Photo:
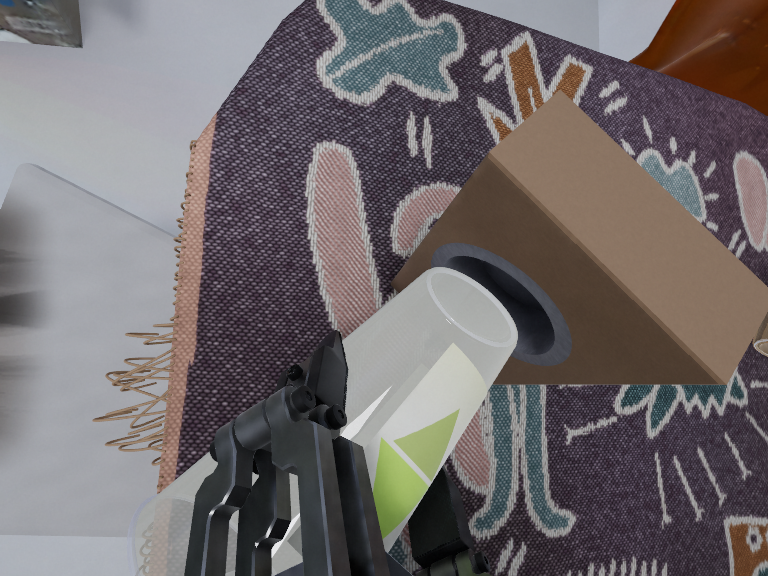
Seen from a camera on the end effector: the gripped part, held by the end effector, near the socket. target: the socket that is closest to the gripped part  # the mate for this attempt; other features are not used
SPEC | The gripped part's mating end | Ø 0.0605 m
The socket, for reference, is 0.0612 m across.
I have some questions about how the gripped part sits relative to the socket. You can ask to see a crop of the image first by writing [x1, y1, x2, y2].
[250, 150, 640, 540]
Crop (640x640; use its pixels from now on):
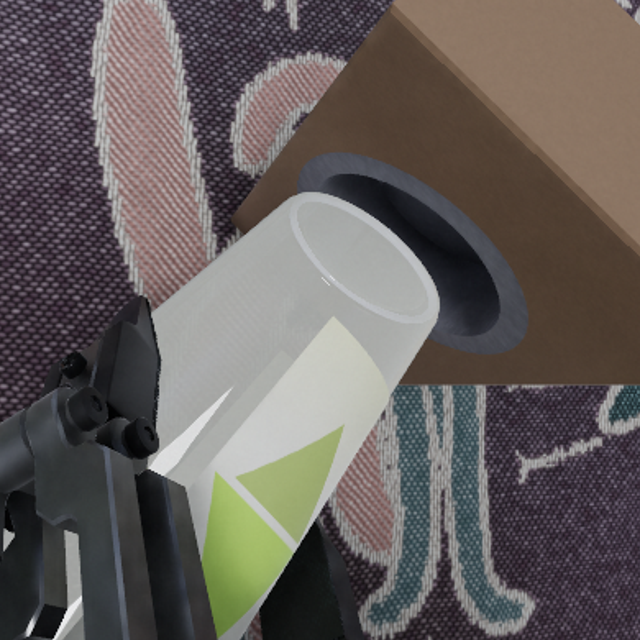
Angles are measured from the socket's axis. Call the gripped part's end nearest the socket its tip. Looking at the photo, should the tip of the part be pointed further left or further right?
It should be pointed further right.
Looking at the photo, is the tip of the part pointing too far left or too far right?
It's pointing too far left.
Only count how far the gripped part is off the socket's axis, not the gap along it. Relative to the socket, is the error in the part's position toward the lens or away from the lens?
Away from the lens
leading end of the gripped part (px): (358, 253)
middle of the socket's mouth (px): (398, 257)
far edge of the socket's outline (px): (367, 287)
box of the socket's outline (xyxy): [315, 174, 500, 336]
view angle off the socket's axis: 63°
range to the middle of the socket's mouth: 17.9 cm
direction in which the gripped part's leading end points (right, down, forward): [0.66, -0.69, 0.31]
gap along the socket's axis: 3.3 mm
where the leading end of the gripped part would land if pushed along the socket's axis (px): (365, 246)
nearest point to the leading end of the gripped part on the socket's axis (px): (390, 265)
